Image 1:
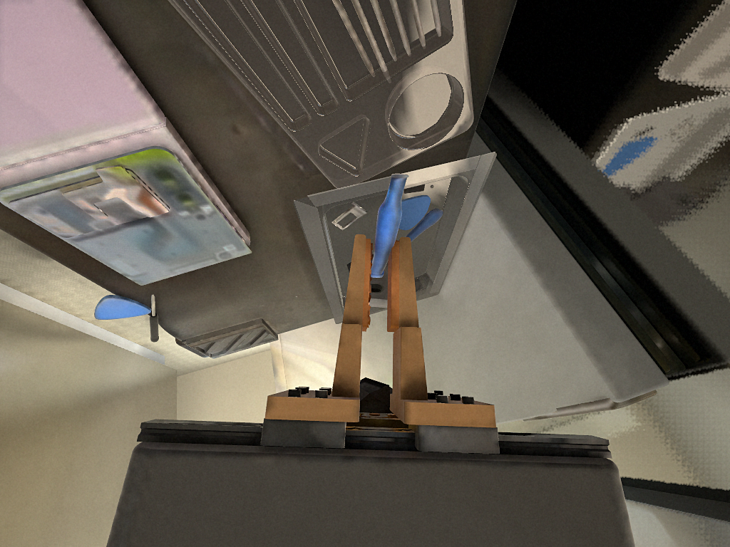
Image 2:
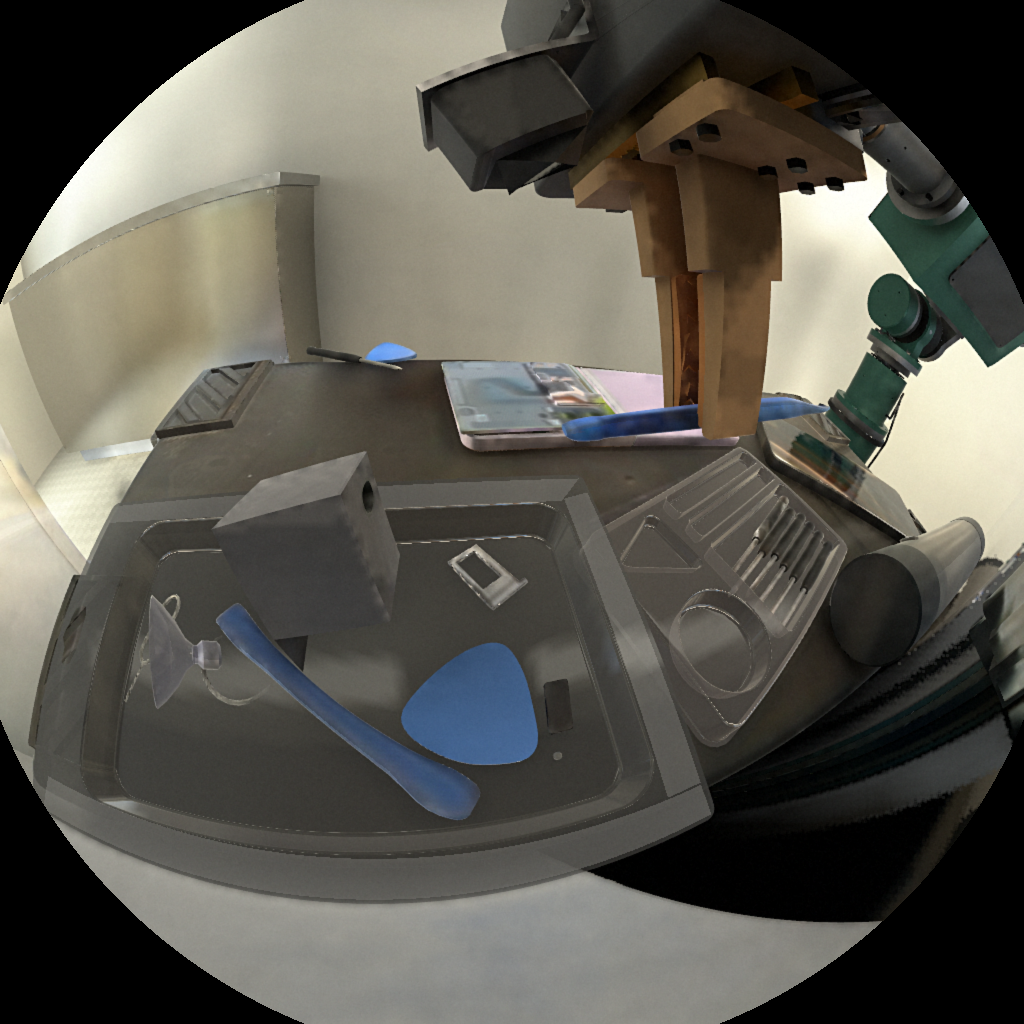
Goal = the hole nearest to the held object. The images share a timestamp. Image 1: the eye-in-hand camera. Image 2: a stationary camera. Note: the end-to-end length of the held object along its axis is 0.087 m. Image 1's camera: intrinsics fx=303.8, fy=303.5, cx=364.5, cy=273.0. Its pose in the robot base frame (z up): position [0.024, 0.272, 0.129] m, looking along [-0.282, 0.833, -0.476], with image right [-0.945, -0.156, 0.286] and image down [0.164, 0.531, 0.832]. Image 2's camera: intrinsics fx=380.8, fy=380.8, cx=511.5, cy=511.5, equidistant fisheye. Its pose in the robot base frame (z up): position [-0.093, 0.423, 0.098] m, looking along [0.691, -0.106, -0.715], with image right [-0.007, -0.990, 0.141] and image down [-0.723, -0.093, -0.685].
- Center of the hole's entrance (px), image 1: [375, 288]
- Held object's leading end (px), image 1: [374, 276]

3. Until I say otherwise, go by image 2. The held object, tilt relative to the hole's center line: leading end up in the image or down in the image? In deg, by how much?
1° up
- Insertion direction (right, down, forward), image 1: [-0.02, 0.29, 0.96]
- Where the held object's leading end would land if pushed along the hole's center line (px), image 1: [371, 294]
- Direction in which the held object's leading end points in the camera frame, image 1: [-0.04, 0.30, 0.95]
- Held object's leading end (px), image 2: [562, 432]
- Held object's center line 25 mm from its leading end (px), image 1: [378, 259]
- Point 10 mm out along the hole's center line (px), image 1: [376, 284]
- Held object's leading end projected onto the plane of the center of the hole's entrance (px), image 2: [364, 474]
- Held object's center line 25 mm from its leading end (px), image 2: [664, 418]
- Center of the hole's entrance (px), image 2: [368, 496]
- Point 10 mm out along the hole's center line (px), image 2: [413, 486]

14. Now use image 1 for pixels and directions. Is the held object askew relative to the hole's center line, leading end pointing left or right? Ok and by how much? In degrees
1° left

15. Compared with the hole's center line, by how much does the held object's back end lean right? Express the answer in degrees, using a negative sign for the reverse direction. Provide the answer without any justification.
1
